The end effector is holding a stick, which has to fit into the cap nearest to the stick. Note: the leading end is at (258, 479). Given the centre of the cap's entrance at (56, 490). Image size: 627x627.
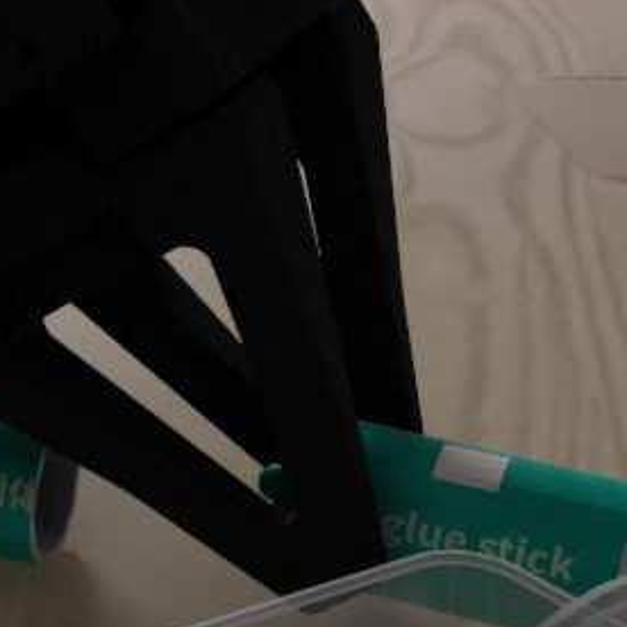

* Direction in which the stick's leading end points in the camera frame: [-0.91, -0.19, 0.36]
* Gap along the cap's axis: 31.8 mm
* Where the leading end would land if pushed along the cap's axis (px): (61, 444)
